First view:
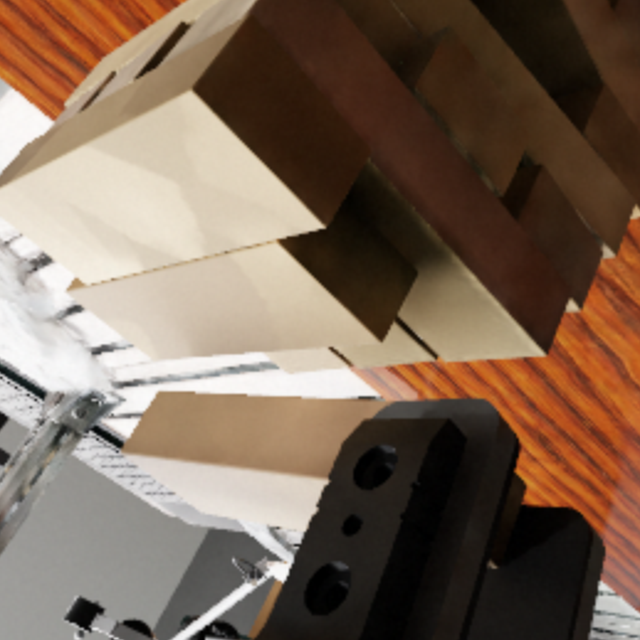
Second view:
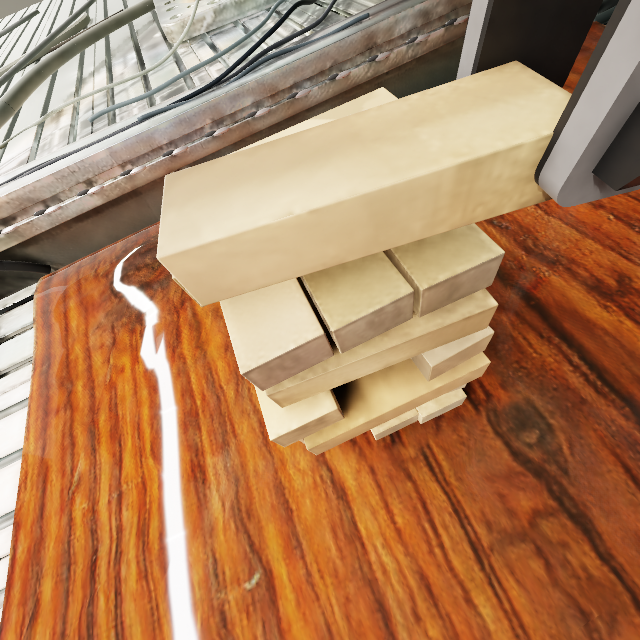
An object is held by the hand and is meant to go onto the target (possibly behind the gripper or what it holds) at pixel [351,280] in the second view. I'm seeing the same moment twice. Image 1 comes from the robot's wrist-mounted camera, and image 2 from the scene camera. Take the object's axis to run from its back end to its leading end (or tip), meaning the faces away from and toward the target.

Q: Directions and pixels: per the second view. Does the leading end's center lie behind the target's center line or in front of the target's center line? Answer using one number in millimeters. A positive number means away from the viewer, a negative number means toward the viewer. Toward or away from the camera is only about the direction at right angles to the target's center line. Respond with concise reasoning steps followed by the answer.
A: The second view: leading end at (359, 215), target at (351, 280)
The first view: leading end at (324, 432), target at (354, 330)
Let g be the gap along the axis, d the offset away from the second view's camera, and s the offset to the right in the second view
s ≈ 4.7 mm
In the second view it looks 13.5 mm out along the axis: 0.62 g + 0.78 d - 0.03 s = 13.5
In the first view it looks 19.1 mm out along the axis: 0.9 g - 0.33 d - 0.28 s = 19.1
Solving: g = 22.5 mm, d = -0.4 mm
Answer: -0.4
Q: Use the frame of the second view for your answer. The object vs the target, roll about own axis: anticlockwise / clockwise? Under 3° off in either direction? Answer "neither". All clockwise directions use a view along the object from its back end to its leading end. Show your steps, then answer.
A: Across its leading end, its midline runs from (201, 264) to (525, 163)
Matched to the target, that would run from (201, 274) to (517, 156)
So it's rolled about 5° clockwise
Answer: Clockwise
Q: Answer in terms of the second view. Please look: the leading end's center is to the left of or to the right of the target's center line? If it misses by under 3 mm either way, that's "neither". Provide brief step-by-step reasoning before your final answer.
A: Leading end at (359, 215), target at (351, 280)
Gap along the axis ≈ 22.5 mm
Pushed straight on, it lands at (368, 278)
Its miss has a component of 16.8 px to the right
Scale that way ≈ 3.56 px/mm
Offset = 16.8 / 3.56 = 4.7 mm
Answer: Right
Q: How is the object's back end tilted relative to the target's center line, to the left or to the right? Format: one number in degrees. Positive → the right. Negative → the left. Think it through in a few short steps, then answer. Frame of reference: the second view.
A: Leading end at (359, 215)
10 mm back along its center line: (355, 173)
If it were straight, that would be at (353, 174)
The difference has a component of 1.7 px to the right
At about 5.28 px/mm, that's 1.7 / 5.28 = 0.3 mm
Its back end leans asin(0.3 / 10) = 2° that way, so its leading end points to the left
Answer: +2
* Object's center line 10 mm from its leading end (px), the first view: (300, 480)
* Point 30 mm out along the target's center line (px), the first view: (284, 461)
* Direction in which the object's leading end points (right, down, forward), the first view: [0.37, -0.79, 0.49]
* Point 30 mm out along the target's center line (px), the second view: (332, 190)
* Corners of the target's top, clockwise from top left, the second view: (298, 266), (376, 235), (414, 296), (323, 332)
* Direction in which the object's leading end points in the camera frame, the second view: [0.19, 0.51, 0.84]
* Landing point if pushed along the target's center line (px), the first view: (375, 334)
